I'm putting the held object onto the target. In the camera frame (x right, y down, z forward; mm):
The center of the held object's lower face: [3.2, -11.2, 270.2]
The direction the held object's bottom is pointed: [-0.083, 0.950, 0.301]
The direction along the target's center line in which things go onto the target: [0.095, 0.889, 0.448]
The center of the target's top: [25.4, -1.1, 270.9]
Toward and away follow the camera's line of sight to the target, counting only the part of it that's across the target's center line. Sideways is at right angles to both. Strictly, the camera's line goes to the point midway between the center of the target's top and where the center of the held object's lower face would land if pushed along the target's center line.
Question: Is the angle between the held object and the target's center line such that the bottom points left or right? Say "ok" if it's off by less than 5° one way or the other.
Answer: Left

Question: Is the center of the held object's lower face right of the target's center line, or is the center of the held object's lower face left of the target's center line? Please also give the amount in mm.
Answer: 21.3 mm left

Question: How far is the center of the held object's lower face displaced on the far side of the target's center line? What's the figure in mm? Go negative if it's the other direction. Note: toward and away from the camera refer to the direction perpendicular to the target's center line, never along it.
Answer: 3.6

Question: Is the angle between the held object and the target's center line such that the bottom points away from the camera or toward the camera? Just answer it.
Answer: Toward
